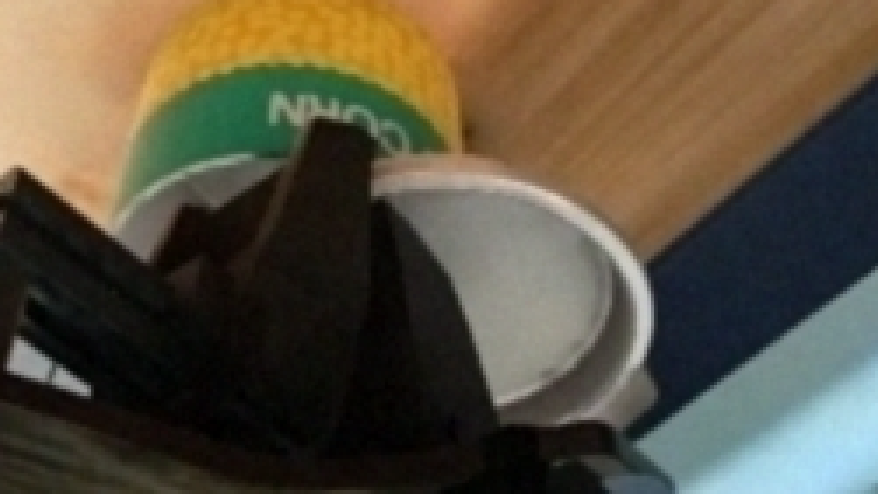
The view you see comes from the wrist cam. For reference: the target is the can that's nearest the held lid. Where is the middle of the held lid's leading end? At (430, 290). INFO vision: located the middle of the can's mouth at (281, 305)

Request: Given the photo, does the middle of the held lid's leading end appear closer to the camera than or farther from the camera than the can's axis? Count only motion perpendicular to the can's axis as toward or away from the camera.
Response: closer
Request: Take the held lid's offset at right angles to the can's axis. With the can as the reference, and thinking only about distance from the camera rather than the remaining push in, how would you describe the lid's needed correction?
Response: Further from the camera
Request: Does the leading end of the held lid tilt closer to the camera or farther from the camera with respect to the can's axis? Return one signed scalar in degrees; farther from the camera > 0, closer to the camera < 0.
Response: -3
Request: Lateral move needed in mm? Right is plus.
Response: -22.8 mm
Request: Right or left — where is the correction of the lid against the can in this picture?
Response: Left
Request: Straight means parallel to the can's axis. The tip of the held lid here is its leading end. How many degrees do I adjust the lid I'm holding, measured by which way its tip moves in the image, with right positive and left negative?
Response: 2°
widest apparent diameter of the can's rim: 365 px
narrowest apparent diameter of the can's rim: 265 px
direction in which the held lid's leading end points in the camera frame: [0.06, -0.59, 0.81]
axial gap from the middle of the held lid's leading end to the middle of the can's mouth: 3.4 mm
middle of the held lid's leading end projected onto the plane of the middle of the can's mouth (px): (429, 274)
